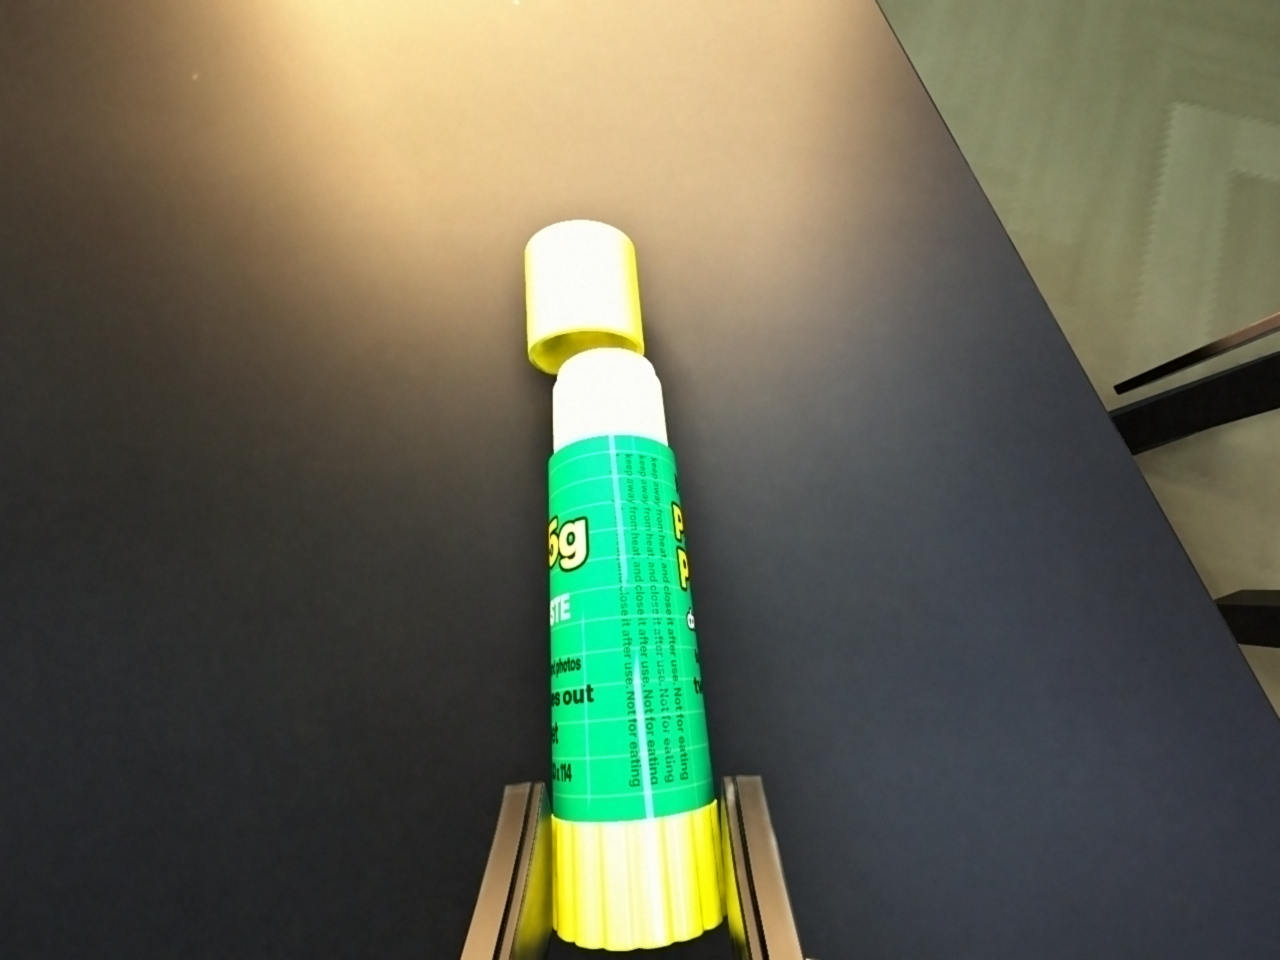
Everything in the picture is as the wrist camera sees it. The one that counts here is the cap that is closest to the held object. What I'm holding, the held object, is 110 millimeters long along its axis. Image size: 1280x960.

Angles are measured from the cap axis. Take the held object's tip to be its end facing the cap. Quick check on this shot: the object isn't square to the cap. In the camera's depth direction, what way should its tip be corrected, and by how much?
Toward the camera, 12°
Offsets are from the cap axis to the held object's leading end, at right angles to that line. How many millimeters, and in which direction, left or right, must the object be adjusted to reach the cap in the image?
4.6 mm, left
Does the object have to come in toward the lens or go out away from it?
out
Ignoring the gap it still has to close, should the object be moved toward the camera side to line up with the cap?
No
